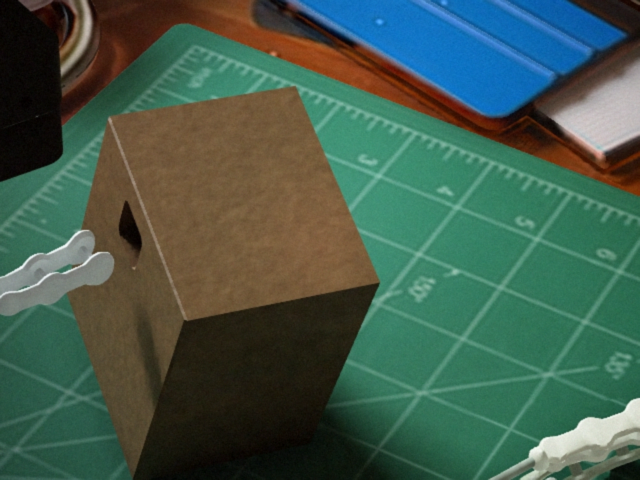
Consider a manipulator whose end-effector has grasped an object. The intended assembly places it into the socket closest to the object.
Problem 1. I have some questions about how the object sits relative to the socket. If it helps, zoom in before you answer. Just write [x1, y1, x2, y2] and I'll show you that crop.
[0, 130, 220, 350]
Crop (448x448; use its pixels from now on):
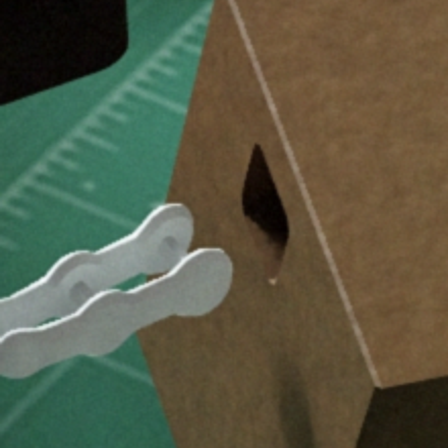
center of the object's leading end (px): (211, 249)
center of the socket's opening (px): (264, 215)
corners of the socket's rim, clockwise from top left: (256, 135), (291, 228), (272, 293), (238, 202)
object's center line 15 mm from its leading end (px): (99, 295)
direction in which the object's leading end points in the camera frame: [0.80, -0.35, 0.49]
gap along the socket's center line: 5.1 mm
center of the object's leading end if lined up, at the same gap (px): (221, 223)
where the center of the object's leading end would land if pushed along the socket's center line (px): (254, 241)
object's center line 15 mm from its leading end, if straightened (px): (85, 272)
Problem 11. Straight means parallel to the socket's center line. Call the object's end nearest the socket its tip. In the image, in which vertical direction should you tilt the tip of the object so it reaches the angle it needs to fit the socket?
Down
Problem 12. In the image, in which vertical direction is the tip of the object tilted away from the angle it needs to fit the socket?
Up
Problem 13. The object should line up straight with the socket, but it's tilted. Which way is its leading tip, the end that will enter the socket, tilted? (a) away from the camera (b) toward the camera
a
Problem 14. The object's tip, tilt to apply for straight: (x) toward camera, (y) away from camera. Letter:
x
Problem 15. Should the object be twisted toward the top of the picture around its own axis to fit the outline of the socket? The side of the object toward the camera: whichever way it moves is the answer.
no
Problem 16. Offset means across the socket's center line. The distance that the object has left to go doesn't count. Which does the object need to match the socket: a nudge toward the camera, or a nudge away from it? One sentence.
It needs a nudge toward the camera.
